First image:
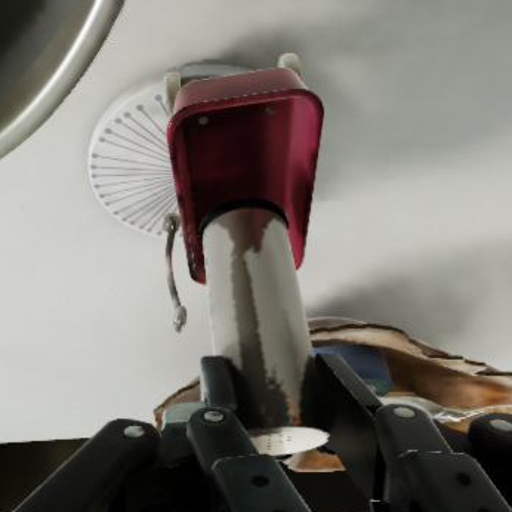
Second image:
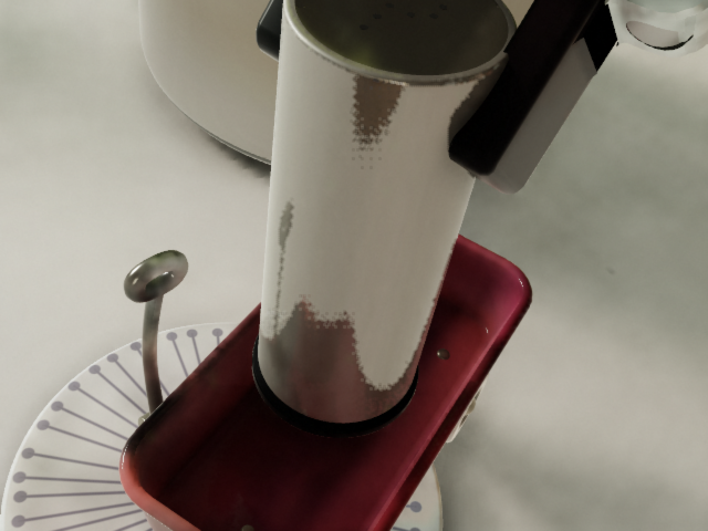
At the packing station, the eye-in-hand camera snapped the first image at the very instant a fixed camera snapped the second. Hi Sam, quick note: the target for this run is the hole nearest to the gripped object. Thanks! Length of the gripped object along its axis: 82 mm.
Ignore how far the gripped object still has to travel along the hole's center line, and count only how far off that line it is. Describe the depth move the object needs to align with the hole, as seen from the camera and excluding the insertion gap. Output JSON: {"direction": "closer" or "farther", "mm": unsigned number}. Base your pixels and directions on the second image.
{"direction": "farther", "mm": 5}

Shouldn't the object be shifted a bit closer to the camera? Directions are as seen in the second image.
No

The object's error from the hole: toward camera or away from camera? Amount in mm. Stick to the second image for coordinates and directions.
Toward camera, 5 mm.

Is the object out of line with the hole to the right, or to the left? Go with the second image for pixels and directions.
left

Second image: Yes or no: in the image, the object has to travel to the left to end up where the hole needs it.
No

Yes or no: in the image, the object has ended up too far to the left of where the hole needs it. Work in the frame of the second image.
Yes
